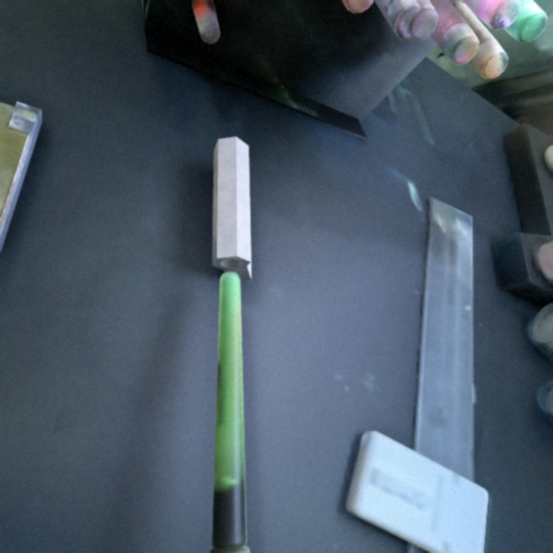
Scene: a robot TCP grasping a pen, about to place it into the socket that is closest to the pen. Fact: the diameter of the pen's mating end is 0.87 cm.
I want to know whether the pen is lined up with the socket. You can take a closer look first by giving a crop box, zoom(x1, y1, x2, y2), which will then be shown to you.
zoom(170, 210, 300, 340)
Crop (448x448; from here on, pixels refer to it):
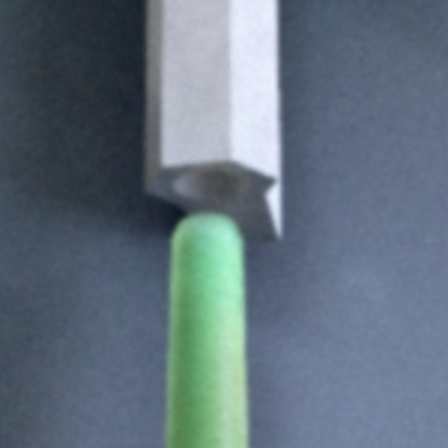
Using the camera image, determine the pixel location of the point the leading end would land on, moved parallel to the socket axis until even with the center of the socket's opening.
[207, 175]
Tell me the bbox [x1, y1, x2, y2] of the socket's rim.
[172, 171, 250, 200]
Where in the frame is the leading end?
[207, 224]
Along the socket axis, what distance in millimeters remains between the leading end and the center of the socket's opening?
6 mm
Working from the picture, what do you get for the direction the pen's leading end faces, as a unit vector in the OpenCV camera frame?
[-0.06, -0.86, 0.51]
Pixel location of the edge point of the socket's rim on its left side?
[172, 186]
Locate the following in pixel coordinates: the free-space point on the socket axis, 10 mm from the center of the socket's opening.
[212, 264]
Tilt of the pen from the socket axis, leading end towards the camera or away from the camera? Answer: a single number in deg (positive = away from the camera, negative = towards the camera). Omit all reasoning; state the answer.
10
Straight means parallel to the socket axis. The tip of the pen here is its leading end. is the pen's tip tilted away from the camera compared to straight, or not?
yes
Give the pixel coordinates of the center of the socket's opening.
[212, 186]
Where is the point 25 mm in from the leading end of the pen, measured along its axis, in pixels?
[206, 424]
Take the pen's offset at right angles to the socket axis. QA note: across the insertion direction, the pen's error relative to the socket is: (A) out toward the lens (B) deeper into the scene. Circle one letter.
A
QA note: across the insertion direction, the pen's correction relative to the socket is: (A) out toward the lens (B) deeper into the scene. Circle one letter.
B
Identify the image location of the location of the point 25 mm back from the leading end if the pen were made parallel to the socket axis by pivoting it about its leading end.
[208, 436]
